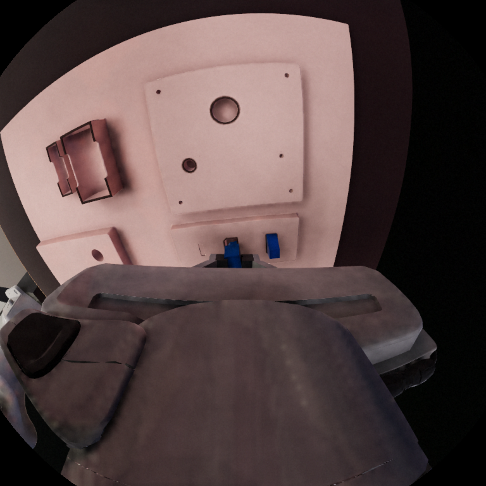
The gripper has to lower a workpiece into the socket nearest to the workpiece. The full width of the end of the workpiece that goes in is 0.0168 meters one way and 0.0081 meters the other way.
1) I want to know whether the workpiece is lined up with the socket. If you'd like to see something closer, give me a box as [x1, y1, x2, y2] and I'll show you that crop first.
[170, 210, 270, 310]
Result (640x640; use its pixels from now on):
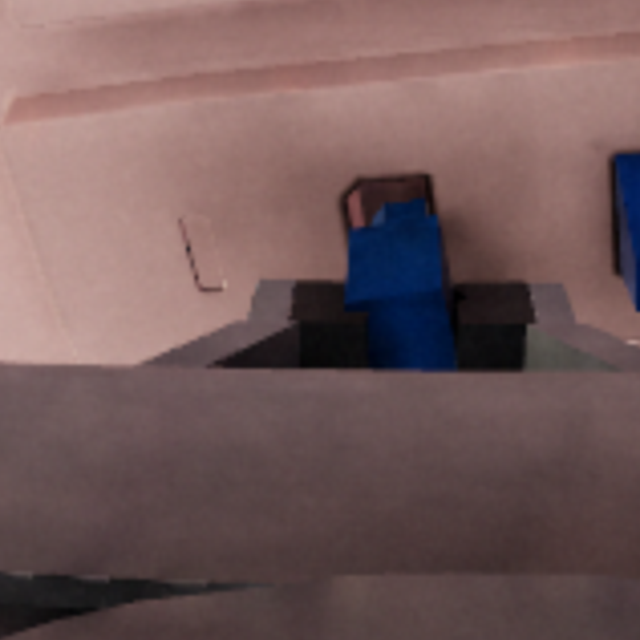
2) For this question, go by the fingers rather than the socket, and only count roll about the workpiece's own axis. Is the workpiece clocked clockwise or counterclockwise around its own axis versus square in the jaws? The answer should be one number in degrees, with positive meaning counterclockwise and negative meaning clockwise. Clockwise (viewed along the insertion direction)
11
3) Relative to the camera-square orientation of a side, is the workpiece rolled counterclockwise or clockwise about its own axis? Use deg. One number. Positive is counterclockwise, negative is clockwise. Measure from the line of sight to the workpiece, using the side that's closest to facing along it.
10
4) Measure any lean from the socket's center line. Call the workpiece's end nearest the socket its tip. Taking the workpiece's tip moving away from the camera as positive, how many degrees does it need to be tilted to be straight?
-6°
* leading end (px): (408,251)
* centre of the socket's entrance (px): (393,238)
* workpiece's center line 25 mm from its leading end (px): (410,356)
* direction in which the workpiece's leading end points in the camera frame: [-0.05, -0.50, 0.86]
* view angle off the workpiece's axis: 32°
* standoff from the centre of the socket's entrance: 3.6 mm
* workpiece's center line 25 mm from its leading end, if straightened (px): (407,371)
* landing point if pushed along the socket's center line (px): (408,236)
